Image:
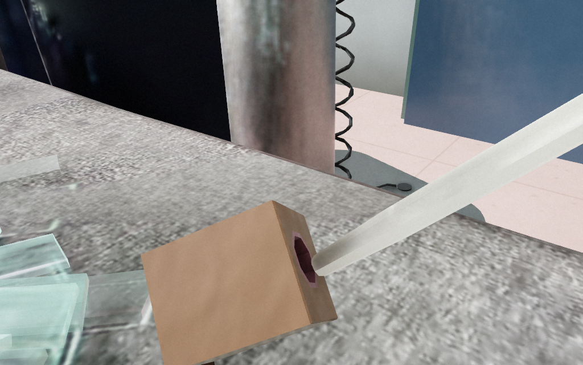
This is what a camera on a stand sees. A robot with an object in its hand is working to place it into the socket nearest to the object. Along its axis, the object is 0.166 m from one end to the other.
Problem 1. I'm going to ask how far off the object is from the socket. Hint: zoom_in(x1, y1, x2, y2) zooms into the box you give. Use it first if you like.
zoom_in(230, 140, 420, 330)
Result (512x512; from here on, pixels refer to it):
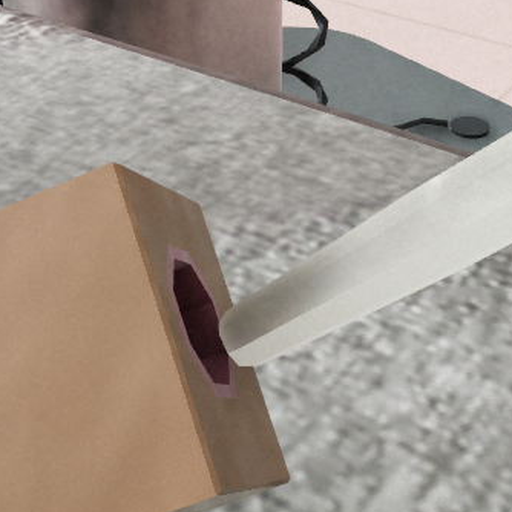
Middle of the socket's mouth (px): (201, 321)
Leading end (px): (232, 344)
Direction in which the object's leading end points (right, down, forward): [-0.80, 0.51, 0.30]
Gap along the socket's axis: 2 mm
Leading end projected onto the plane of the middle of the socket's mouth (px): (219, 349)
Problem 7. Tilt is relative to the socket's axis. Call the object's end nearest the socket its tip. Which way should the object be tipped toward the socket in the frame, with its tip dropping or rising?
rising
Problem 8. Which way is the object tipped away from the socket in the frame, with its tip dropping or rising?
dropping
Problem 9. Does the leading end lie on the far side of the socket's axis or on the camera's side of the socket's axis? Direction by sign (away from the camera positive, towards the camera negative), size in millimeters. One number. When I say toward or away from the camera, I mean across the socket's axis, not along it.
+3
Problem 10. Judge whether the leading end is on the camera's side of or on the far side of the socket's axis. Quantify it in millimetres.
Far side, 3 mm
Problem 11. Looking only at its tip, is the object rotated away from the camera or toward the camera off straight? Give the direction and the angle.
Away from the camera, 6°
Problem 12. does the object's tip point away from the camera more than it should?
yes
